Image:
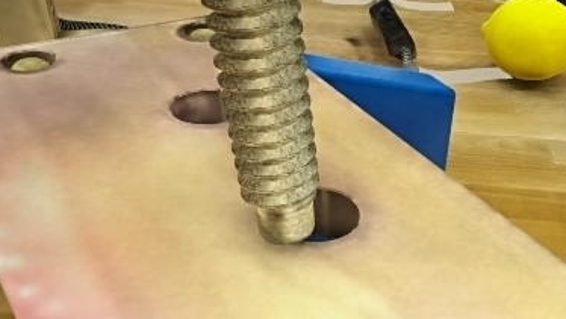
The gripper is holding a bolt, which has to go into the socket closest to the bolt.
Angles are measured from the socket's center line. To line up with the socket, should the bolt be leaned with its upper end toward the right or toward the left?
Its upper end should be leaned toward the right.

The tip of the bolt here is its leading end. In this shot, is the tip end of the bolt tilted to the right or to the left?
It's tilted to the right.

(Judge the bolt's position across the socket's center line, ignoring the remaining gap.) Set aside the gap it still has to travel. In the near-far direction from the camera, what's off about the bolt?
It's too near the camera.

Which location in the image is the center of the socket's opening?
(315, 212)

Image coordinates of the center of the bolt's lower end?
(287, 230)

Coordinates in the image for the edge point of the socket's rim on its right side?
(360, 211)

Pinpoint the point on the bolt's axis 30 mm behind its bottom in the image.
(256, 35)

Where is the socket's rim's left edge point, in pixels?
(270, 214)

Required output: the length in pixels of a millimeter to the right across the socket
6.3

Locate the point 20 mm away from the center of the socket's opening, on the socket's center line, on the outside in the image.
(313, 100)

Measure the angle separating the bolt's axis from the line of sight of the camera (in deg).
53.8 degrees

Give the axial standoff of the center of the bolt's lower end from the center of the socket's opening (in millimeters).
1 mm

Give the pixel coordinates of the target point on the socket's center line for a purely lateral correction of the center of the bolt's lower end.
(315, 208)

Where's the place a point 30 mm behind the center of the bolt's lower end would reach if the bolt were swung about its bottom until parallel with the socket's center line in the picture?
(275, 39)

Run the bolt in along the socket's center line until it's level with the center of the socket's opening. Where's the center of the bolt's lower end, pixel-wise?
(287, 235)
